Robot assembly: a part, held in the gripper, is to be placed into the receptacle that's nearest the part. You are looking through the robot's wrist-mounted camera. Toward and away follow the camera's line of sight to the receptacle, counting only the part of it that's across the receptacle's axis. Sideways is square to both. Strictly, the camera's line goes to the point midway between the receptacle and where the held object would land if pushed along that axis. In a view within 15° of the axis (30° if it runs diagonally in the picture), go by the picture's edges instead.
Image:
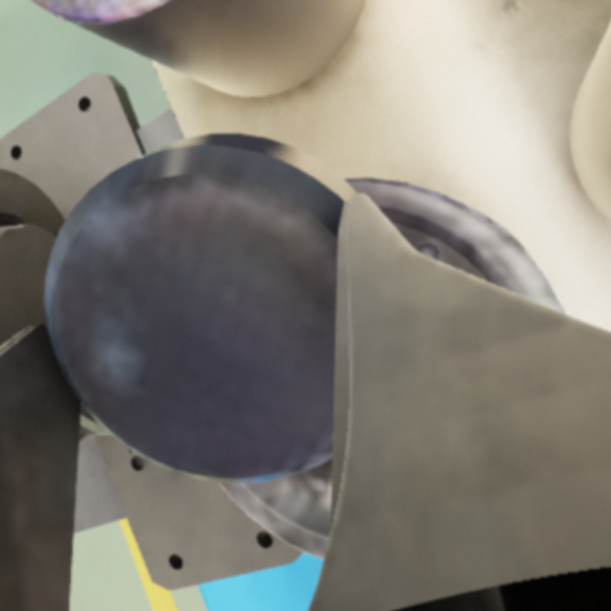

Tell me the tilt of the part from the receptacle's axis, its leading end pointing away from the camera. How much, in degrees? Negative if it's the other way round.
+3
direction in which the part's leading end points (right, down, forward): [0.27, -0.31, 0.91]
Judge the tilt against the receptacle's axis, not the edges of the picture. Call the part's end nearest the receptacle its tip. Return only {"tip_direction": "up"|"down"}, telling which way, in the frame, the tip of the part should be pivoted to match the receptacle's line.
{"tip_direction": "down"}
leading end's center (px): (227, 296)
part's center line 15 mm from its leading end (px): (208, 330)
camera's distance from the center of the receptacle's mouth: 12.2 cm
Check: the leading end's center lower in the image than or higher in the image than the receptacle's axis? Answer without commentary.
higher
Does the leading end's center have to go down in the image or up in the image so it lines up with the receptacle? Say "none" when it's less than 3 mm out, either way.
down
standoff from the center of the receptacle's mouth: 9.9 mm
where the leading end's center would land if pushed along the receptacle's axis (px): (247, 291)
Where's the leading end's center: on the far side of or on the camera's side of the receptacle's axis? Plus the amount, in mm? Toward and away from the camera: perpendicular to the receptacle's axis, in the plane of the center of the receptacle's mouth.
far side, 9.9 mm
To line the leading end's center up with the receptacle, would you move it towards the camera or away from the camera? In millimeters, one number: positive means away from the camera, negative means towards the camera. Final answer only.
-9.9
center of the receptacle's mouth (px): (347, 376)
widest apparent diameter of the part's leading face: 326 px
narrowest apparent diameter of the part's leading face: 296 px
